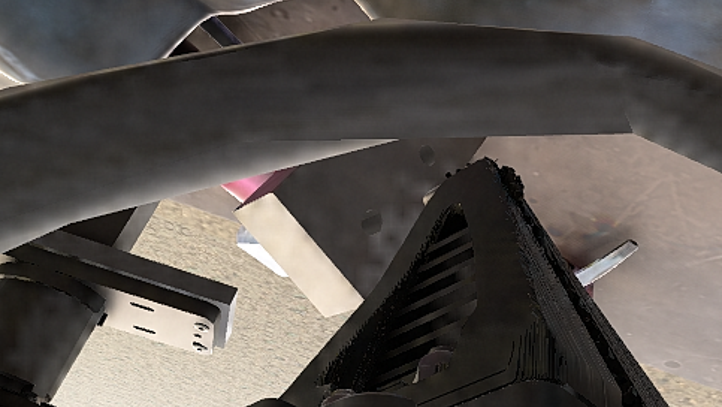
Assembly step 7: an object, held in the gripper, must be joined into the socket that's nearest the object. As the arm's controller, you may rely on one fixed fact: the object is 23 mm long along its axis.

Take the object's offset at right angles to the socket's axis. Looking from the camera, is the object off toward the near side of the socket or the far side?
Far side
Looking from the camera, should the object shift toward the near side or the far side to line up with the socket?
Near side
